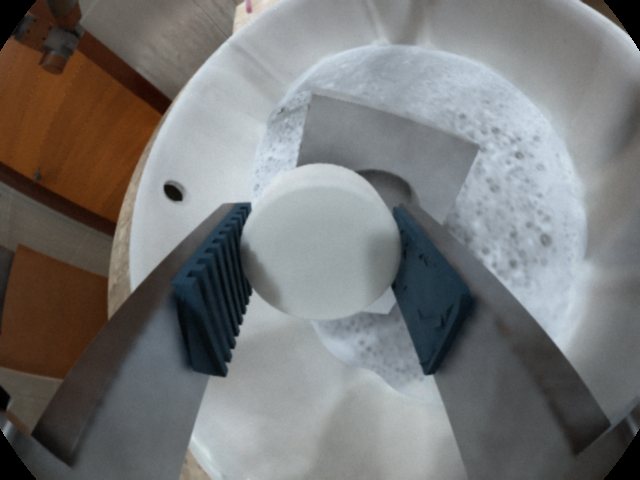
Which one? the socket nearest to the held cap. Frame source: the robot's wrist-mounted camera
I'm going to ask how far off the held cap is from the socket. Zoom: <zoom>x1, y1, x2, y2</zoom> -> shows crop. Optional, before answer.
<zoom>200, 10, 550, 360</zoom>
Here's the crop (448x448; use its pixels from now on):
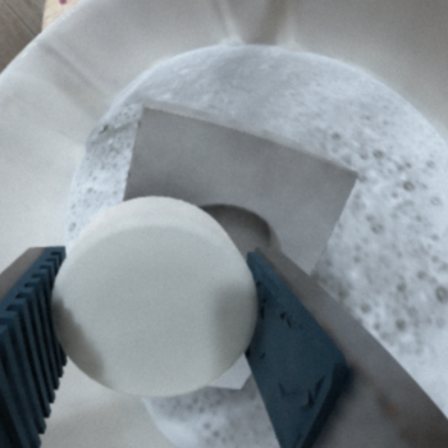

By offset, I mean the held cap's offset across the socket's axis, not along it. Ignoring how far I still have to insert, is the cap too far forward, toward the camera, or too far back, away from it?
It's too far forward.

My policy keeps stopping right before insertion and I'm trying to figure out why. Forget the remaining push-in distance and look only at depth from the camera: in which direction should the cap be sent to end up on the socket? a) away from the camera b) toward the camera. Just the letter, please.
a
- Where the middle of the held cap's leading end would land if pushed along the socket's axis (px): [154, 248]
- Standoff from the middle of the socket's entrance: 15.0 mm
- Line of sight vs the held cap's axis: 23 degrees

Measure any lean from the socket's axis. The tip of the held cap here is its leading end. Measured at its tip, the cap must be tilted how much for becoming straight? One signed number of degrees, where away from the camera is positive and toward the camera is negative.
-13°

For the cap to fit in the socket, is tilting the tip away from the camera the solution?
No
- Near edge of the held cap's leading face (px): [138, 196]

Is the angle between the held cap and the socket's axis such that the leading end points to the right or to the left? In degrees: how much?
2 degrees left
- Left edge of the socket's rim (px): [145, 279]
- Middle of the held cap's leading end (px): [154, 279]

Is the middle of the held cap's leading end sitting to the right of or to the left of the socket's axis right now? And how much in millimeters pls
16.2 mm left

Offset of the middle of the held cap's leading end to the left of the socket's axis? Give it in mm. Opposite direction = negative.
+16.2
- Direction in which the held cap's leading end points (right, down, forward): [0.00, -0.43, 0.90]
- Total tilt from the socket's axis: 13 degrees
